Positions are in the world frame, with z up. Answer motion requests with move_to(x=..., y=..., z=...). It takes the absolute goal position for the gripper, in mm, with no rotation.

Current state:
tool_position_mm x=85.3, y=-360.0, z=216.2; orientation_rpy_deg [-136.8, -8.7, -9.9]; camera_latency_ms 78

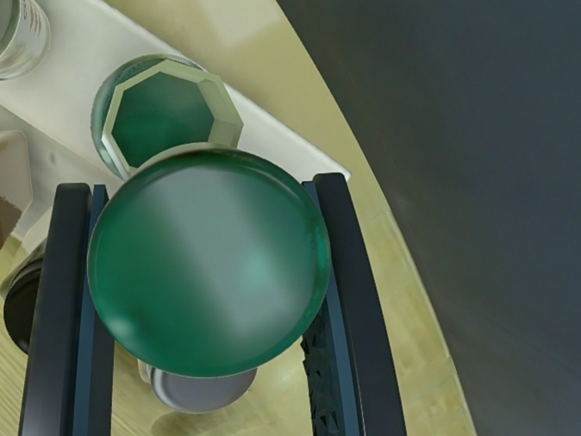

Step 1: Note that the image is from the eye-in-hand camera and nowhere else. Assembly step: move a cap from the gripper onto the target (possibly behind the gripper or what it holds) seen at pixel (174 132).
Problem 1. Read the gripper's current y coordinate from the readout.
-360.0 mm

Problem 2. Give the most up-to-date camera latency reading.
78 ms
